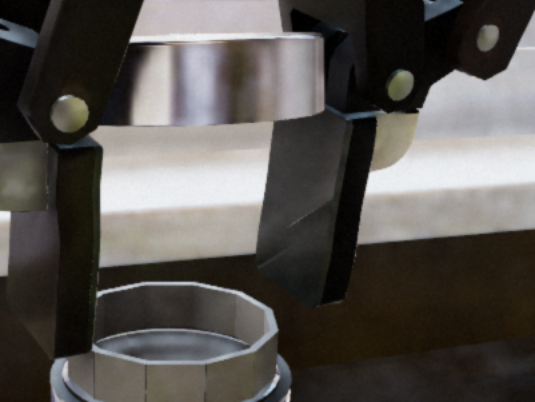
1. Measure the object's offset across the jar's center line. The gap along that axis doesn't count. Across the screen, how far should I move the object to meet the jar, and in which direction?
2.9 mm to the left

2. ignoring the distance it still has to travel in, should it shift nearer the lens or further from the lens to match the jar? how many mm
nearer the lens, 1.2 mm

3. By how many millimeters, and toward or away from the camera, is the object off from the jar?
1.2 mm away from the camera.

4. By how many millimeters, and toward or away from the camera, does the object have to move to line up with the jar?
1.2 mm toward the camera.

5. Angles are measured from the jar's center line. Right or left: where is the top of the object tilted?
left

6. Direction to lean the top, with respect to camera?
Toward the camera.

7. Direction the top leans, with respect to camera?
Away from the camera.
